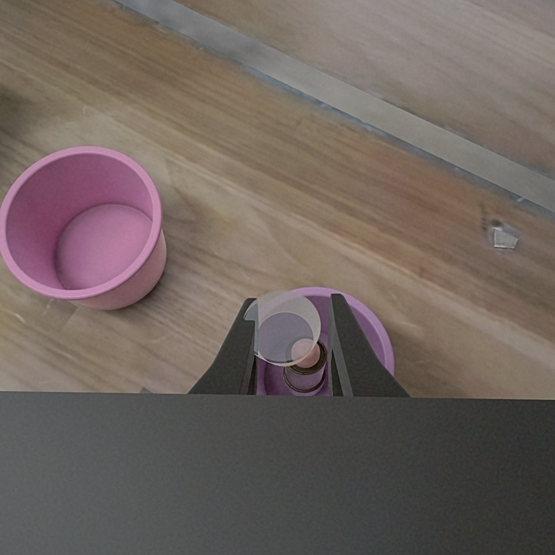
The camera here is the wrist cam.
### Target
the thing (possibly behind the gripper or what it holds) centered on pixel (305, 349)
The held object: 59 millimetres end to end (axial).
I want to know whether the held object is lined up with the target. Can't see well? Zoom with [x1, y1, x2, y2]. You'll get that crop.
[230, 280, 340, 390]
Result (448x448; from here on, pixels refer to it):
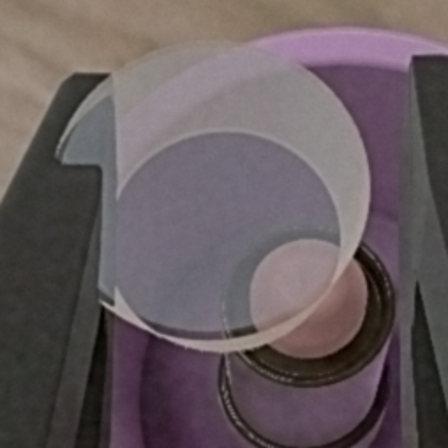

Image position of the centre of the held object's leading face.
(223, 241)

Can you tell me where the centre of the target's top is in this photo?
(309, 283)

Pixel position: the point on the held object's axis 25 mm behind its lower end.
(223, 221)

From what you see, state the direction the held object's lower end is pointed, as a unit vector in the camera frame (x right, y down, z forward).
[0.01, 0.16, 0.99]

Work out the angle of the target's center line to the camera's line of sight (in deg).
11

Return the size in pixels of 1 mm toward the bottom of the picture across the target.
11.3

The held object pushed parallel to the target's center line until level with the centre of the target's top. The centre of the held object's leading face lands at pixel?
(224, 254)

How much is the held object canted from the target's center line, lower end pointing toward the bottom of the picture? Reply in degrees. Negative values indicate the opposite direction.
-9

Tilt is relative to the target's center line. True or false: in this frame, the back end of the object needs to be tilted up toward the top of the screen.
True

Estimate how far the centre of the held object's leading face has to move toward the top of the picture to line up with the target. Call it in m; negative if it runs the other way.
-0.0027

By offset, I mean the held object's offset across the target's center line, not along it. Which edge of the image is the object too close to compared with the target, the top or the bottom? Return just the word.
top

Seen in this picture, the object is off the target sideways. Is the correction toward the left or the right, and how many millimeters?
Toward the right, 7.4 mm

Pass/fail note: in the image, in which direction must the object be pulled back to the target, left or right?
Right

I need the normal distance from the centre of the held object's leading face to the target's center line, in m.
0.0079
